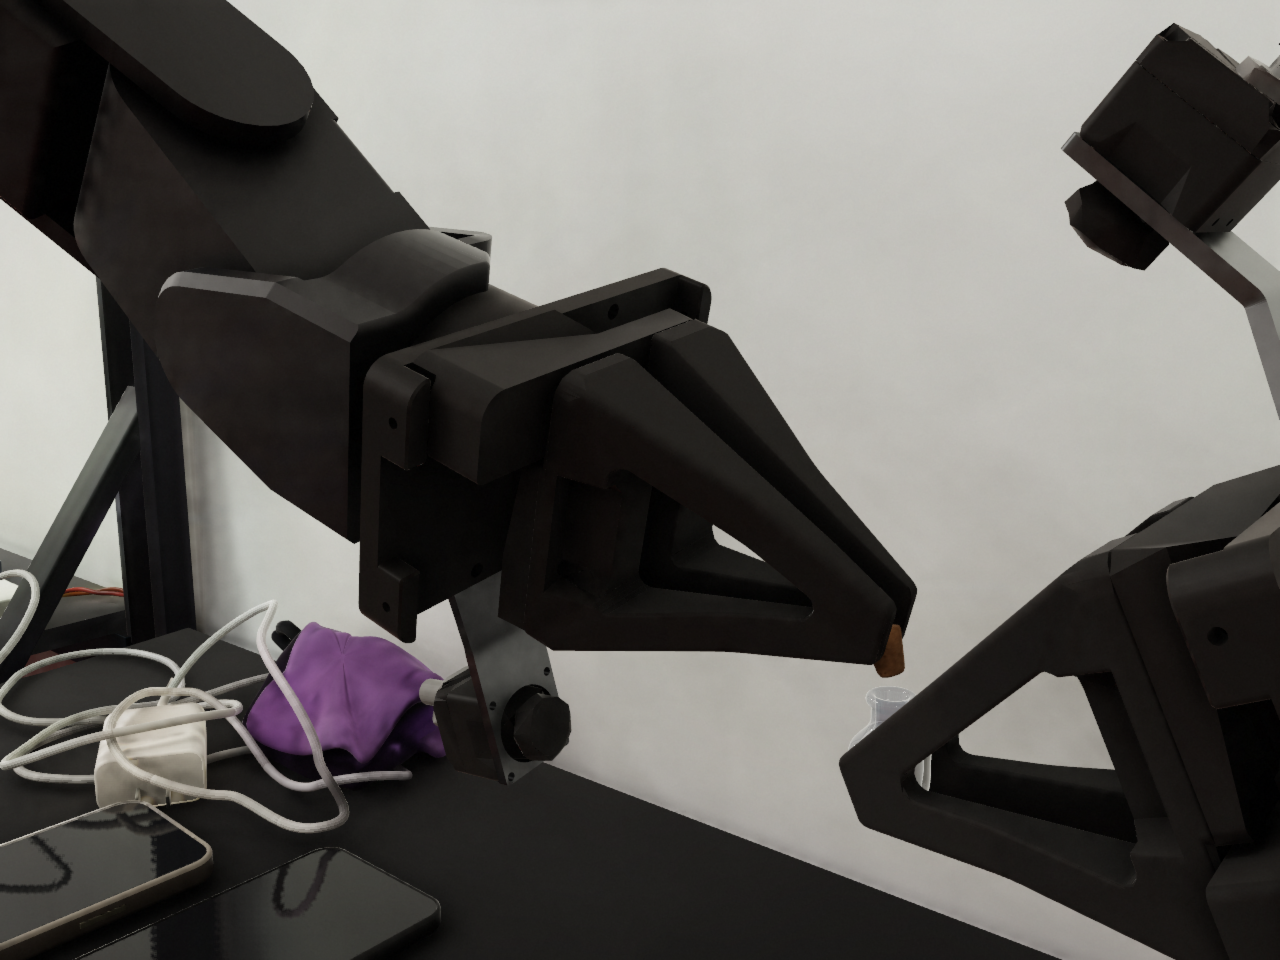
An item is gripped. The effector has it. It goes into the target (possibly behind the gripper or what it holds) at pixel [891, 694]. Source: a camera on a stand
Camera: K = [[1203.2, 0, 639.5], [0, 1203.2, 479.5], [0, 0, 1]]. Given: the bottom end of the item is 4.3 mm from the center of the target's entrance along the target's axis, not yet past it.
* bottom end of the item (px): [892, 675]
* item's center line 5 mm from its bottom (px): [886, 651]
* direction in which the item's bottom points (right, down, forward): [0.25, 0.97, -0.04]
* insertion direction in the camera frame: [-0.01, 0.98, 0.21]
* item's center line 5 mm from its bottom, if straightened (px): [893, 651]

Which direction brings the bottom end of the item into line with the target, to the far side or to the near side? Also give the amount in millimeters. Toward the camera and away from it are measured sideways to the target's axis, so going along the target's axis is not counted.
far side, 0.6 mm

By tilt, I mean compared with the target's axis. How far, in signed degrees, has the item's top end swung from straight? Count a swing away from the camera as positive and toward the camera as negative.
+10°

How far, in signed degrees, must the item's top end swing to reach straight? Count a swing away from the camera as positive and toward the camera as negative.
-10°

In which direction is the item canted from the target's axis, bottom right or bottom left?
right

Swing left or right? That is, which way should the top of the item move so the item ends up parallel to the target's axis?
right
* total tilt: 21°
